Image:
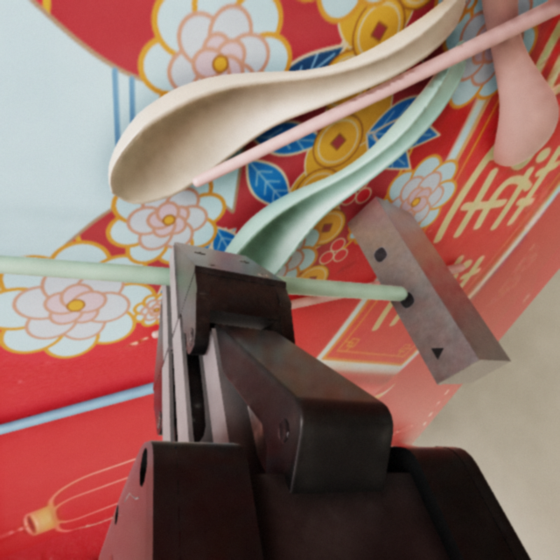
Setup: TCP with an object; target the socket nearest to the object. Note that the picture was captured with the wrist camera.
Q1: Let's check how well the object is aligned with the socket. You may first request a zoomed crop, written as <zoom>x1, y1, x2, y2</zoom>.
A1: <zoom>340, 250, 440, 350</zoom>
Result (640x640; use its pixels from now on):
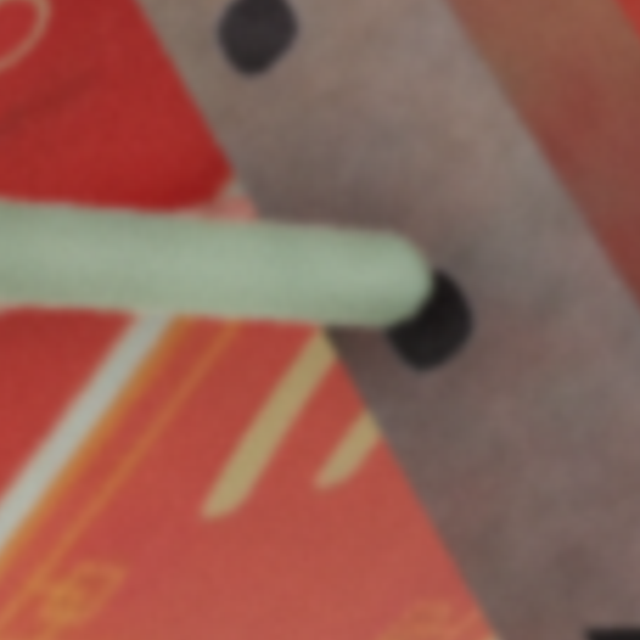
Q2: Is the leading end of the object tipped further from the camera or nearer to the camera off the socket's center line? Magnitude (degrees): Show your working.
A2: Leading end at [411, 281]
20 mm back along its center line: [198, 266]
If it were straight, that would be at [255, 245]
The difference has a component of 55.8 px further from the camera
At about 12.61 px/mm, that's 55.8 / 12.61 = 4.4 mm
Its rear end leans asin(4.4 / 20) = 13° that way, so its leading end points nearer to the camera
=> nearer, 13°
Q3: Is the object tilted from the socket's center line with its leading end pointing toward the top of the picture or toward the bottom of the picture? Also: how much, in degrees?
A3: up, 6°
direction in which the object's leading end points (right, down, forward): [0.86, 0.07, 0.50]
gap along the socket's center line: 2.6 mm
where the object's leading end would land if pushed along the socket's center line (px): [430, 286]
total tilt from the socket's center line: 14°
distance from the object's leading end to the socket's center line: 2.5 mm
